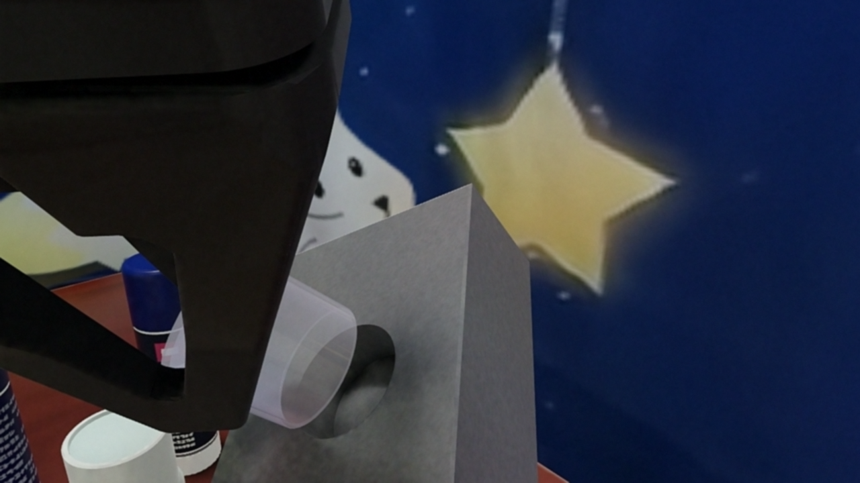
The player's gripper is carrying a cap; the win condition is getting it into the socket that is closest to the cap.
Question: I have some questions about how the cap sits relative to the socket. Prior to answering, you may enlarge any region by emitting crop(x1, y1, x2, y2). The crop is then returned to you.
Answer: crop(210, 223, 470, 483)
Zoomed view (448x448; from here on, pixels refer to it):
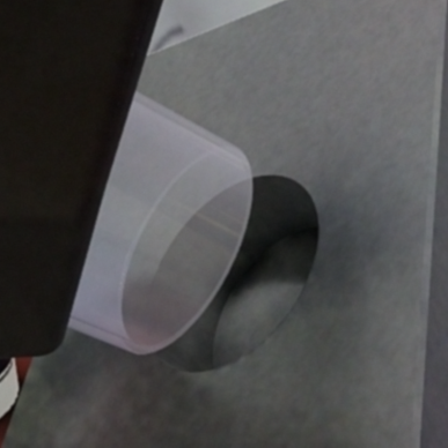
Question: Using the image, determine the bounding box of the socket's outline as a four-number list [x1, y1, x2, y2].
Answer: [146, 175, 318, 372]
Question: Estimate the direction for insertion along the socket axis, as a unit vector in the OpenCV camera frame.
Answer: [0.53, 0.61, 0.58]
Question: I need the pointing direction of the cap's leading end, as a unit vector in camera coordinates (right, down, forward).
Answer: [0.71, 0.50, 0.50]
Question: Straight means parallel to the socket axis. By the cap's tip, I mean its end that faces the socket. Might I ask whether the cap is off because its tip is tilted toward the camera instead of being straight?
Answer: Yes
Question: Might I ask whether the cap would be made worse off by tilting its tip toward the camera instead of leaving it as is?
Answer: Yes
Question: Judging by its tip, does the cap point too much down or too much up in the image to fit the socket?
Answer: up
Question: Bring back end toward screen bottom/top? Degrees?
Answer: Toward screen top, 10°
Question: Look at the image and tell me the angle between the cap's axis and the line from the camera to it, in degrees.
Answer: 64°
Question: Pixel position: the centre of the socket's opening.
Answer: (229, 267)
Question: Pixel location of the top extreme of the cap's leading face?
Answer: (237, 146)
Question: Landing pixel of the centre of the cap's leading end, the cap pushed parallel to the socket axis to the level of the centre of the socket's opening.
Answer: (228, 279)
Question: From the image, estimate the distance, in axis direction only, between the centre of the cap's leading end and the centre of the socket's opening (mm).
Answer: 8.4 mm
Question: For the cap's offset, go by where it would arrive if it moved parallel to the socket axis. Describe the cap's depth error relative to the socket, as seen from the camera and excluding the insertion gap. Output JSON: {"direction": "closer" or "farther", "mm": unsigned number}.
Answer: {"direction": "closer", "mm": 1.2}
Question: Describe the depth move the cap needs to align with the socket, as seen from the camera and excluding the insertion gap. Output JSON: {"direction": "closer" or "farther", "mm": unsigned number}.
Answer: {"direction": "farther", "mm": 1.2}
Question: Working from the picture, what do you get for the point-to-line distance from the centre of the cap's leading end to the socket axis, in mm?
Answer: 1.6 mm
